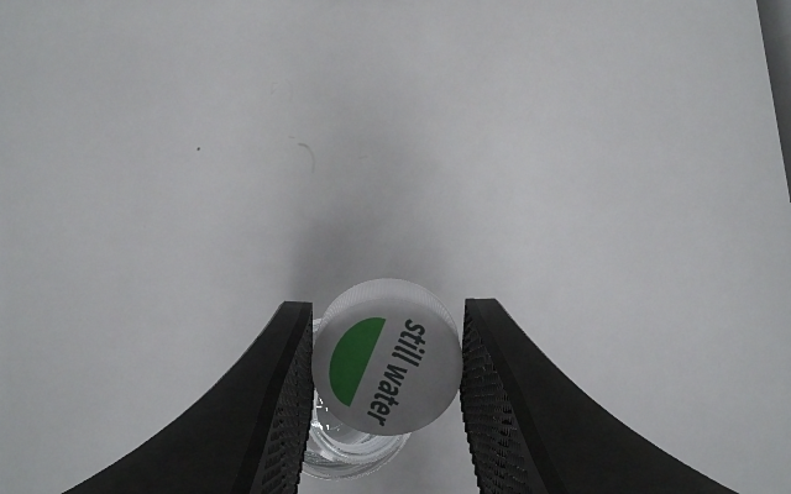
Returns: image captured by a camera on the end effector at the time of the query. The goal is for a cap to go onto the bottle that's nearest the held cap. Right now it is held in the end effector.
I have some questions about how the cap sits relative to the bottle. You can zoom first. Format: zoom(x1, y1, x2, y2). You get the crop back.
zoom(200, 164, 530, 494)
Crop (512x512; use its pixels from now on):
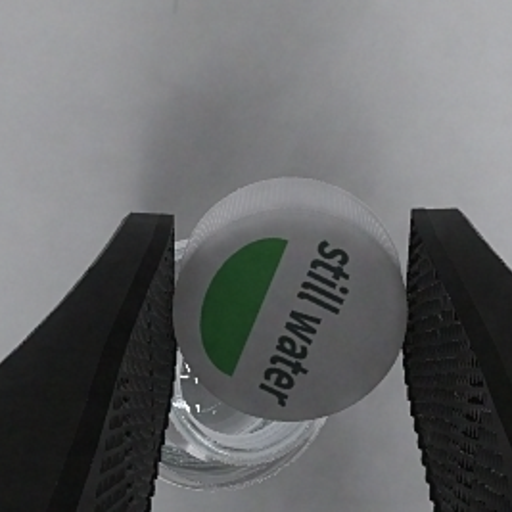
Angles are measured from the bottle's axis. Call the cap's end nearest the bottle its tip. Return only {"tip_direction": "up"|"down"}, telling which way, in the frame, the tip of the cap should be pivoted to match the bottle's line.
{"tip_direction": "down"}
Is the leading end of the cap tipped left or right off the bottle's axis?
Right
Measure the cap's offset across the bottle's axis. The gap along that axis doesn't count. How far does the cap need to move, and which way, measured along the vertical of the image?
14.2 mm toward the bottom
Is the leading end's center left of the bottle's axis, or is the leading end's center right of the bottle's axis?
Right
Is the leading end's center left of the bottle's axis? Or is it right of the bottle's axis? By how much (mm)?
3.6 mm right
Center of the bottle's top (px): [249, 377]
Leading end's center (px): [290, 281]
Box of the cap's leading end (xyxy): [180, 177, 400, 380]
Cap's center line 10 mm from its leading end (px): [290, 313]
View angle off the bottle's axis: 7.1°
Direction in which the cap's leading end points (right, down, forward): [-0.01, -0.25, 0.97]
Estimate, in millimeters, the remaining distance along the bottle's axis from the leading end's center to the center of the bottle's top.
Unclear from nearly end-on: about 8 to 24 mm. A side view would settle it.
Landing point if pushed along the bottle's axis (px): [272, 287]
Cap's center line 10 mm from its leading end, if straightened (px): [302, 278]
